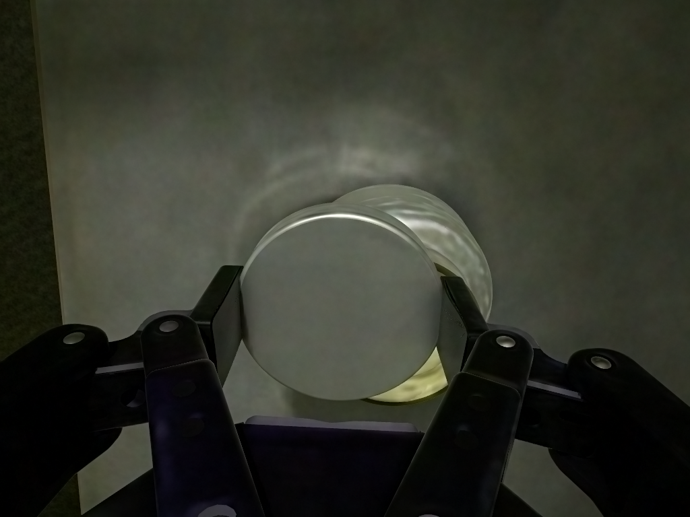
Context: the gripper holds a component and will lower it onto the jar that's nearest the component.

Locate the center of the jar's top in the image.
(395, 337)
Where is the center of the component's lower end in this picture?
(340, 297)
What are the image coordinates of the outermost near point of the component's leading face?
(334, 202)
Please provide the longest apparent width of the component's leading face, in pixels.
195
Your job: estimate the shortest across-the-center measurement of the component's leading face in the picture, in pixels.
176
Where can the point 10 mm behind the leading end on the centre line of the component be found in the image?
(340, 311)
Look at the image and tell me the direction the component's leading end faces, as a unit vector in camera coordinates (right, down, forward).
[0.02, -0.36, 0.93]
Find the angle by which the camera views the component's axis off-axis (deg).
26
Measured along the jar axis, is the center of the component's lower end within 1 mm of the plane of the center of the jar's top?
yes
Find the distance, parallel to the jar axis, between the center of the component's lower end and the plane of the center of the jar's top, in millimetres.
0.9 mm
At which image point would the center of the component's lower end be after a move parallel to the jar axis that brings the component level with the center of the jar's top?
(341, 295)
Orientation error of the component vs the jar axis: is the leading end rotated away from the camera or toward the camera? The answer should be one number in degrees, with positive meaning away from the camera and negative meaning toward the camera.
+1
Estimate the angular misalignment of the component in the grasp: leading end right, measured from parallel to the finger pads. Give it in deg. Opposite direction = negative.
0
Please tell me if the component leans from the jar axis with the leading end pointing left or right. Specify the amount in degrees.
0°
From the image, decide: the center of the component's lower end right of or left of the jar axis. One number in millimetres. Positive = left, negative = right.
+17.7
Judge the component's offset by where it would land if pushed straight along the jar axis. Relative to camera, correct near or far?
Far
